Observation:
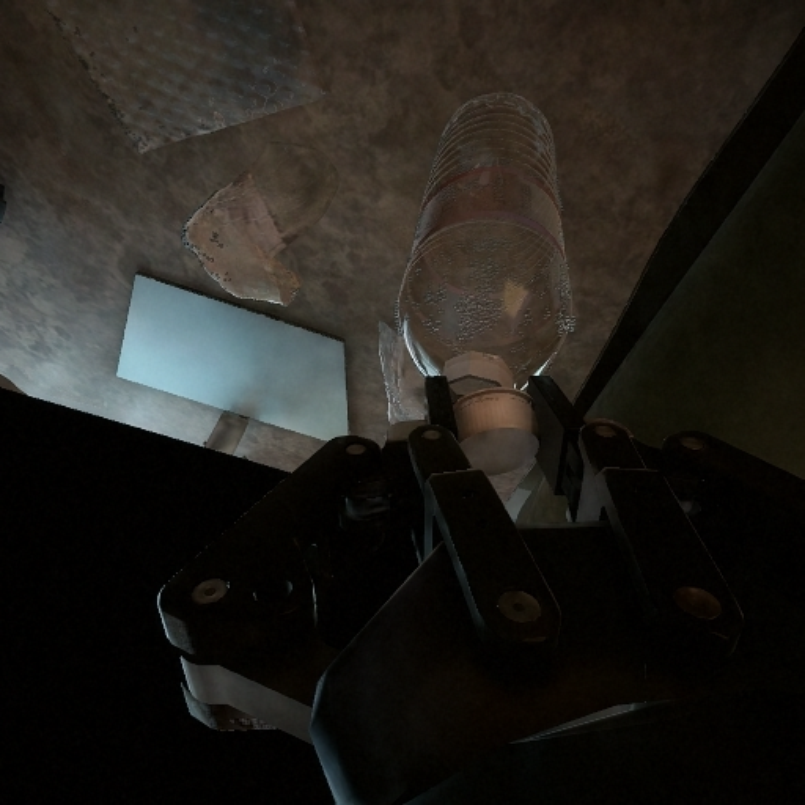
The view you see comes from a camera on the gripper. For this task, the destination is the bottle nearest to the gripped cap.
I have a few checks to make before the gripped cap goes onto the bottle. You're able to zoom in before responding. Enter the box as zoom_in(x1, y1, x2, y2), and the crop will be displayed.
zoom_in(390, 320, 570, 500)
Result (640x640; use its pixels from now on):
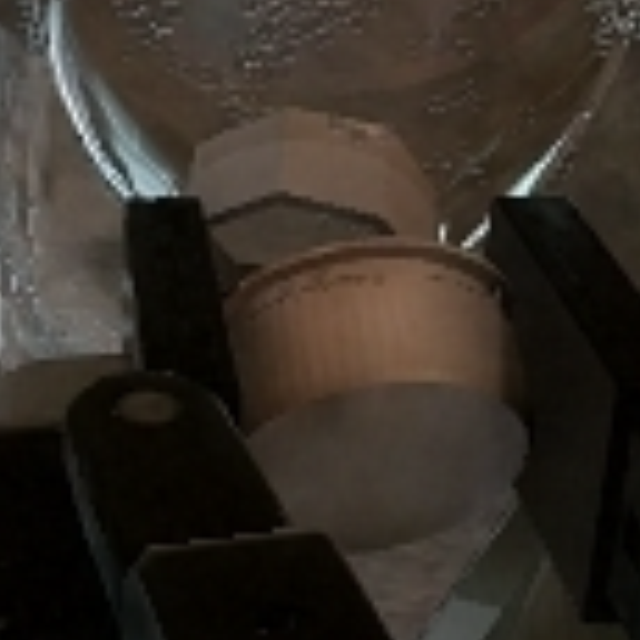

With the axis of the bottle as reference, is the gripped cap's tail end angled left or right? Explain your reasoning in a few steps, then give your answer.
Leading end at [348, 343]
10 mm back along its center line: [370, 436]
If it were straight, that would be at [342, 432]
The difference has a component of 28.5 px right
At about 11.73 px/mm, that's 28.5 / 11.73 = 2.4 mm
Its tail end leans asin(2.4 / 10) = 14° that way, so its leading end points left
Final answer: Right

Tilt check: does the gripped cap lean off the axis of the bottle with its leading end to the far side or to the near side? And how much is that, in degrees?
Near side, 4°

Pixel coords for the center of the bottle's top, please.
[294, 289]

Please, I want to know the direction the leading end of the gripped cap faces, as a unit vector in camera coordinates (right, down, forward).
[-0.09, -0.78, 0.62]

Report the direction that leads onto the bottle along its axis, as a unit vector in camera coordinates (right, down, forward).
[0.16, -0.74, 0.66]

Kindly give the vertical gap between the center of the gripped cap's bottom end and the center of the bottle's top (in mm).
5.8 mm

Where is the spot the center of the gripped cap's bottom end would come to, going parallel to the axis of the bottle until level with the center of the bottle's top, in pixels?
[351, 296]

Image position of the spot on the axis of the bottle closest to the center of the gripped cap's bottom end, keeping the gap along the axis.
[290, 336]
